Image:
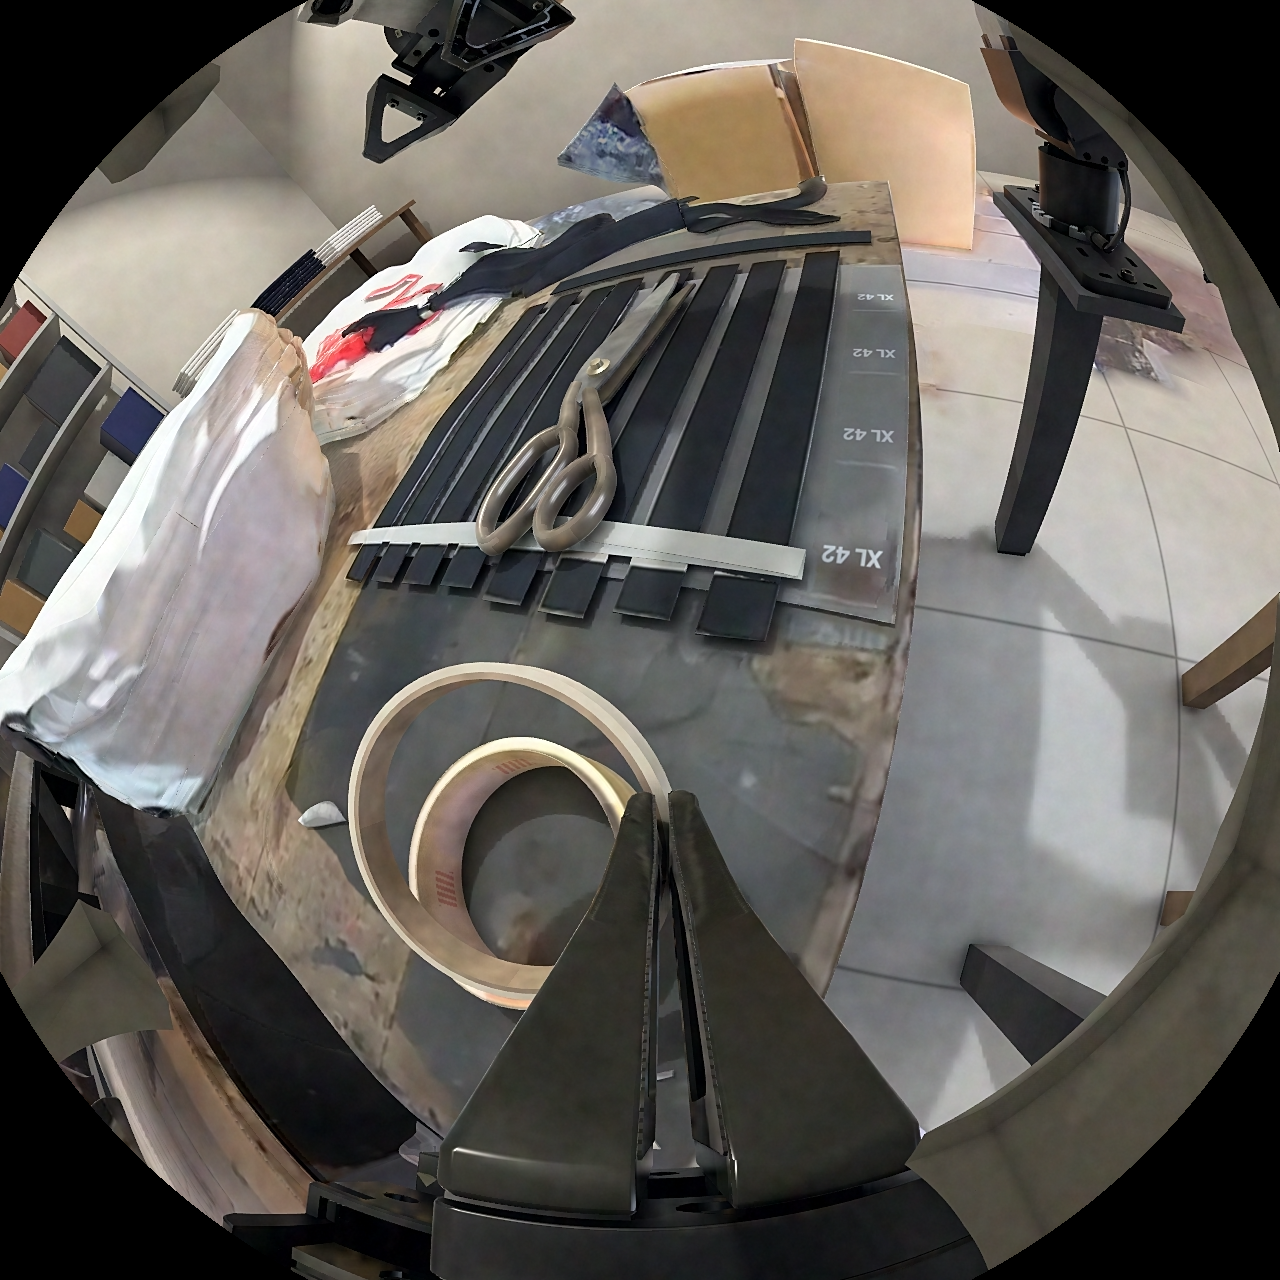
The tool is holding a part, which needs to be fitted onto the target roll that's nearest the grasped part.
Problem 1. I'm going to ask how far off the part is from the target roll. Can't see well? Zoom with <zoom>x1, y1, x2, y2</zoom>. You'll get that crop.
<zoom>300, 520, 930, 1150</zoom>
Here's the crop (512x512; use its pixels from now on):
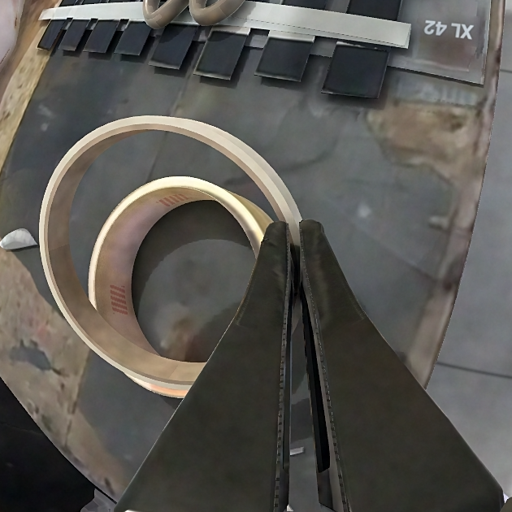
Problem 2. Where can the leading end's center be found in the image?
x=169, y=255
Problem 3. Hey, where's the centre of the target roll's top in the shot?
x=164, y=286
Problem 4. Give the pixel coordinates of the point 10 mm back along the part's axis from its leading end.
x=156, y=264
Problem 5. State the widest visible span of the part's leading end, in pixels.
268 px
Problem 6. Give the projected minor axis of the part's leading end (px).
232 px
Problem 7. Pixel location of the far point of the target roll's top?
x=87, y=275
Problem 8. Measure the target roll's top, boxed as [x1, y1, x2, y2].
[87, 175, 273, 396]
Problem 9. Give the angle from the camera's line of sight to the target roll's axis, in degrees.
38°
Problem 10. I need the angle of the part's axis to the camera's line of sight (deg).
29°
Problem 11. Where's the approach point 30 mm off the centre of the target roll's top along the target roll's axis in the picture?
x=109, y=282
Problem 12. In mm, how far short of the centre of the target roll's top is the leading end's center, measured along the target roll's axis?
25.3 mm
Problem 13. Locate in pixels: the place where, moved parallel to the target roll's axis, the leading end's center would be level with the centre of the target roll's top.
x=211, y=261
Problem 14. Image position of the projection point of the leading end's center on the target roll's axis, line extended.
x=119, y=283
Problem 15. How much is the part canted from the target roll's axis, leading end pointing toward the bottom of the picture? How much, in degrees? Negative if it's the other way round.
-21
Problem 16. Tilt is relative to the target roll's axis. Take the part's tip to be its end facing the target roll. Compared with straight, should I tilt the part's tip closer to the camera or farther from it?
Closer to the camera.
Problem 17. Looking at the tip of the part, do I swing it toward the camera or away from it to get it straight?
Toward
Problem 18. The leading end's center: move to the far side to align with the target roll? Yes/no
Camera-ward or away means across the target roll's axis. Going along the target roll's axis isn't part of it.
yes
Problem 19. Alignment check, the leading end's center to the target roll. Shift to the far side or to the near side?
far side
